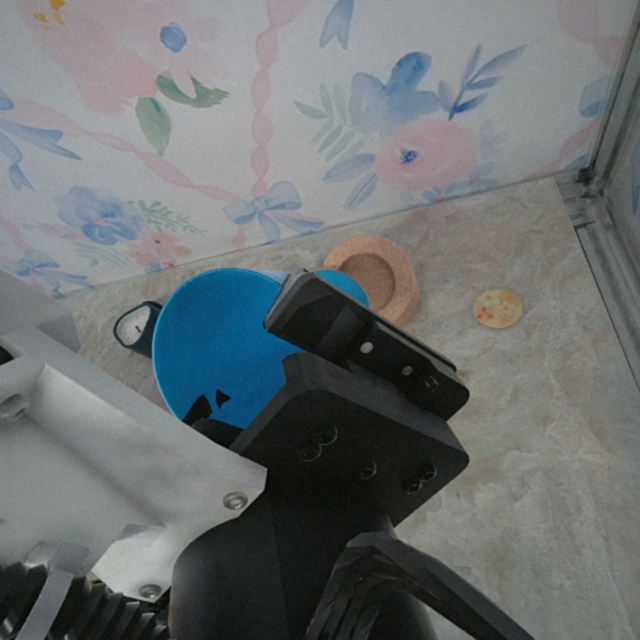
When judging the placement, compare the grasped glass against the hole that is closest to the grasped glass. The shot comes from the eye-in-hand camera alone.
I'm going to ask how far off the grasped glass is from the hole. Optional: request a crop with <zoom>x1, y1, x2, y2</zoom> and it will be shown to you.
<zoom>90, 140, 440, 490</zoom>
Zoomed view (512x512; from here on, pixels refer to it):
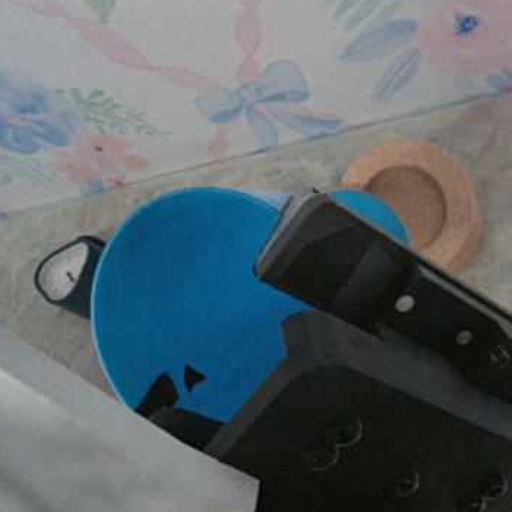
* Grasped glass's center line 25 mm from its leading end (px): [335, 259]
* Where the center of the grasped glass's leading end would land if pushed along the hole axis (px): [407, 221]
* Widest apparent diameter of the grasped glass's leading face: 127 px
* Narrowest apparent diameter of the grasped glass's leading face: 121 px

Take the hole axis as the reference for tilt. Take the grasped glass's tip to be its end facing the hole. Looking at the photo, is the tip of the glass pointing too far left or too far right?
It's pointing too far left.

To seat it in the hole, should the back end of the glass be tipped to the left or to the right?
left
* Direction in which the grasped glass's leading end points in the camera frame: [0.27, -0.14, 0.95]

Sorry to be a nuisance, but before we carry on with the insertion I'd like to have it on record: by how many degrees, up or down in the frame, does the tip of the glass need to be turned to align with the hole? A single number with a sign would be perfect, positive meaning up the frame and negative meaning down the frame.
+3°

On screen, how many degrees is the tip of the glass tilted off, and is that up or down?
3°, down
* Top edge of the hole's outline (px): [402, 164]

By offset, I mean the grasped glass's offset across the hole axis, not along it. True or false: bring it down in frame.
False
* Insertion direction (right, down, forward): [0.35, -0.19, 0.92]
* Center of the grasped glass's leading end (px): [346, 253]
